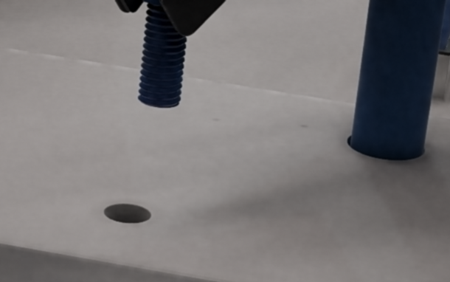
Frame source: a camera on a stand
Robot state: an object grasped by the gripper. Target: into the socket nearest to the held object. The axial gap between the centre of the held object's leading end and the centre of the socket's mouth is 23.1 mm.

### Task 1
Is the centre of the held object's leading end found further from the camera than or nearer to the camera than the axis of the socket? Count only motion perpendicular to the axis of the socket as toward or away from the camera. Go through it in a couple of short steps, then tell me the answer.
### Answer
Leading end at (158, 101), socket at (127, 212)
Gap along the axis ≈ 23.1 mm
Pushed straight in, it lands at (149, 213)
Its miss has a component of 1.7 px further from the camera
Scale that way ≈ 2.07 px/mm
Offset = 1.7 / 2.07 = 0.8 mm
Answer: Further
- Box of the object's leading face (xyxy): [137, 94, 180, 109]
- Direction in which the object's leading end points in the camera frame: [-0.10, 0.91, 0.41]
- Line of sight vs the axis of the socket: 66 degrees
